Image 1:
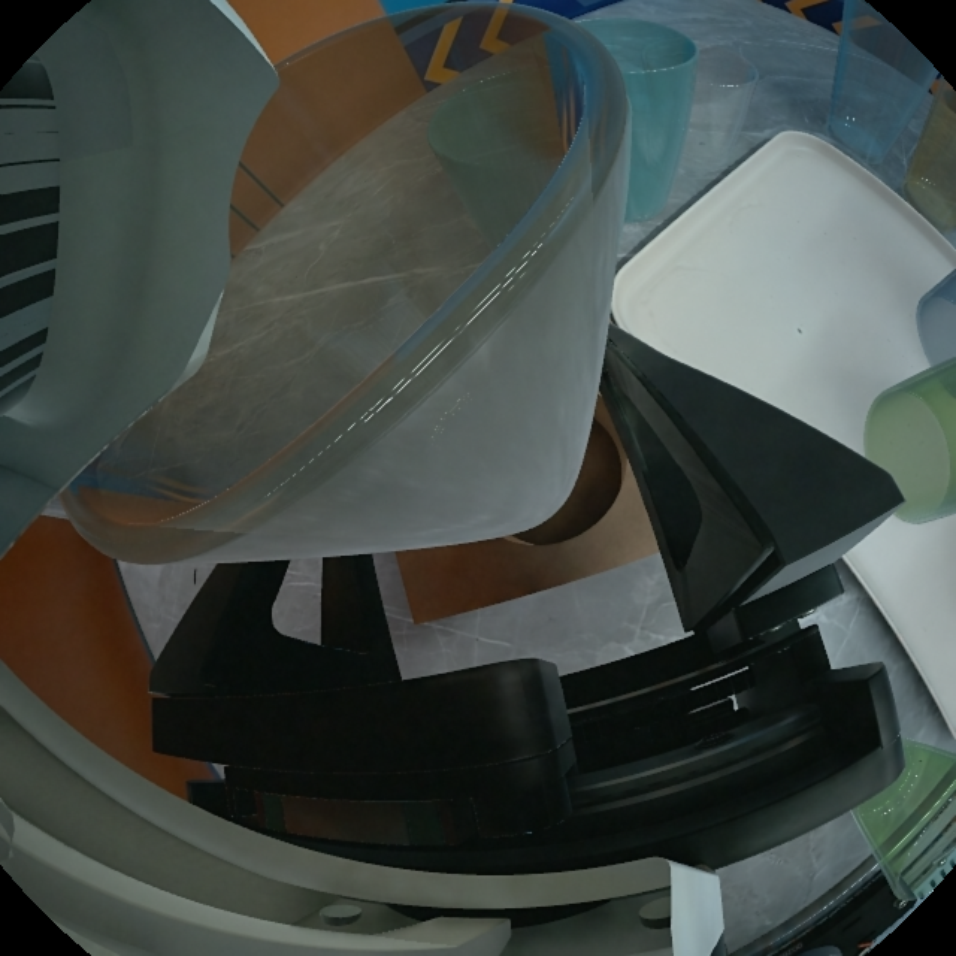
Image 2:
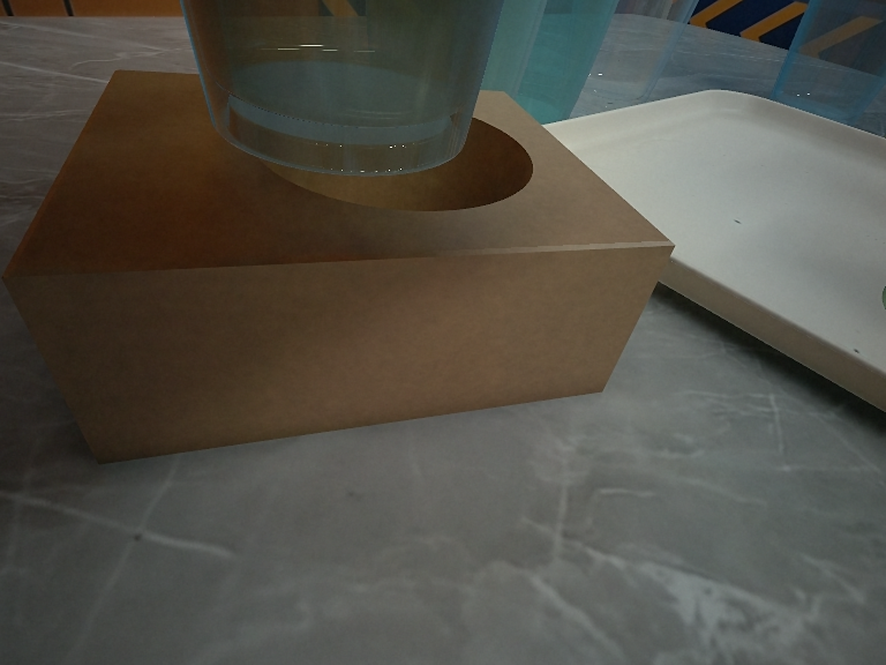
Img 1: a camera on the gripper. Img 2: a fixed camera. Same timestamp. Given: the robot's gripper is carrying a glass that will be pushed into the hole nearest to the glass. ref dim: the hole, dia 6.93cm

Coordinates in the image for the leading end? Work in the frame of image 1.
(503,458)
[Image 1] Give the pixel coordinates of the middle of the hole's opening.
(537,455)
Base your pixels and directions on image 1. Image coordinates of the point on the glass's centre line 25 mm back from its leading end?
(487,440)
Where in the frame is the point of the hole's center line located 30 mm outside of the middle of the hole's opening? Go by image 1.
(524,435)
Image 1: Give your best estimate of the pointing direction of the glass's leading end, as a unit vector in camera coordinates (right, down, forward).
[0.27, 0.19, 0.94]
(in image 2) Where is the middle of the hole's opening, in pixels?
(397,143)
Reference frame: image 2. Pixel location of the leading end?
(344,127)
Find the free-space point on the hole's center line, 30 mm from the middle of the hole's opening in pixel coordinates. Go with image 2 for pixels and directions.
(408,3)
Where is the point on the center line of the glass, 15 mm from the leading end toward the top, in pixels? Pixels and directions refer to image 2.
(345,59)
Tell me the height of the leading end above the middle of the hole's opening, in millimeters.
2
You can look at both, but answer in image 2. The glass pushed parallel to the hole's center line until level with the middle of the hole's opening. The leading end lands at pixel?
(344,137)
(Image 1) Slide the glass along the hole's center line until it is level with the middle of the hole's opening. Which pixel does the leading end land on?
(505,459)
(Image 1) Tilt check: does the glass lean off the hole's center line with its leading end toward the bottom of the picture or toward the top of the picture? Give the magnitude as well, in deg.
1° down
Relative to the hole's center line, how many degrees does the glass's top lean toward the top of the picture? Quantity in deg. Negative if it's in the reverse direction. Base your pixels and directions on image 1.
1
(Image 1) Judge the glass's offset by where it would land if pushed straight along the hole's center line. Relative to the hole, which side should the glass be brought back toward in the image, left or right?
Right
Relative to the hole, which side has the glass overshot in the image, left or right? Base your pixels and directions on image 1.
Left
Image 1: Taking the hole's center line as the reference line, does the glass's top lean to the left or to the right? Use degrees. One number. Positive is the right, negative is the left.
0
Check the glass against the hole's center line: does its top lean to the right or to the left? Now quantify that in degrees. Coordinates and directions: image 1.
0°
